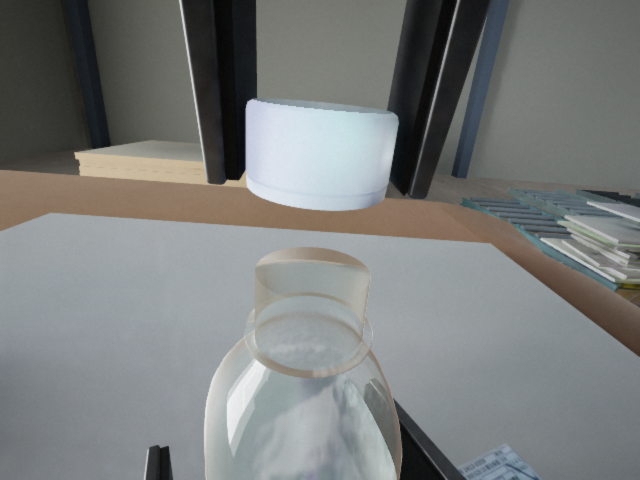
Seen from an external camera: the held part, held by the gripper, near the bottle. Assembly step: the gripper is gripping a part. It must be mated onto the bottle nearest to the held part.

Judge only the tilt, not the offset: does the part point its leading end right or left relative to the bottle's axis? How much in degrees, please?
Left, 1.0 degrees
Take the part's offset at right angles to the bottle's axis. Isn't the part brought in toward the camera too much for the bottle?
No
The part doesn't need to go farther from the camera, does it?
No, it doesn't.
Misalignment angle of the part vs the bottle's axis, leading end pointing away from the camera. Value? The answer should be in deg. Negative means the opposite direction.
3.9
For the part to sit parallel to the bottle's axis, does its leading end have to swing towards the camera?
Yes
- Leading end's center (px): (316, 186)
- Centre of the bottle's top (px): (313, 269)
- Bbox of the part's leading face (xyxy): [246, 169, 385, 210]
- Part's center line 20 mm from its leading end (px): (323, 107)
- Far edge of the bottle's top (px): (314, 247)
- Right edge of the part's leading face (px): (384, 192)
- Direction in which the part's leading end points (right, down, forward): [-0.09, 0.90, 0.43]
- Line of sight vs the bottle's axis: 62.9 degrees
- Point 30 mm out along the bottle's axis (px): (321, 163)
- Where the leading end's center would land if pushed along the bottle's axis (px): (311, 262)
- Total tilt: 4.0 degrees
